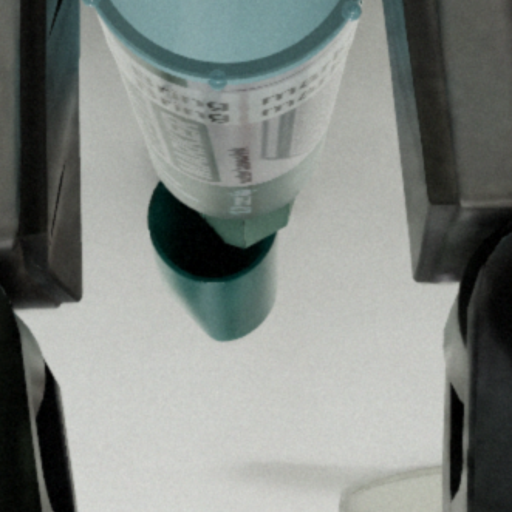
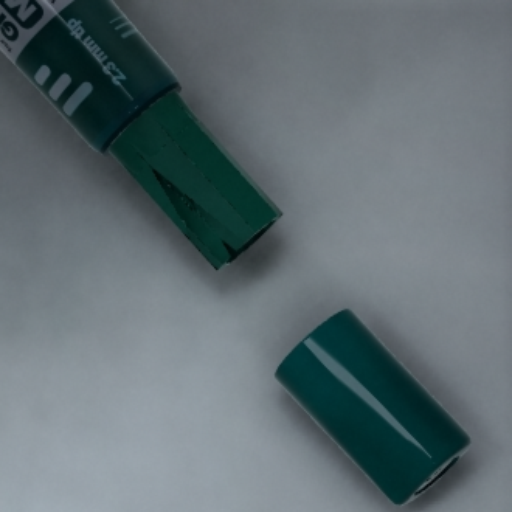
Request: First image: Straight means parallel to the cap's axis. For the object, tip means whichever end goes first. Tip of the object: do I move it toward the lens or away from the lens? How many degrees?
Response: Toward the lens, 9°
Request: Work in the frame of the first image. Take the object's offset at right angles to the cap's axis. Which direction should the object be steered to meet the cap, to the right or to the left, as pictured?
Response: It should be steered to the left.
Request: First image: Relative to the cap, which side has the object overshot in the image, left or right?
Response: Right
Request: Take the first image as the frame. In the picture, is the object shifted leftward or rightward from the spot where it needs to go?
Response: It's shifted rightward.
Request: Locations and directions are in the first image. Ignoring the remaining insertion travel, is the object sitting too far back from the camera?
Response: No.
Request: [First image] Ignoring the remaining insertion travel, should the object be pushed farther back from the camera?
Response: Yes.
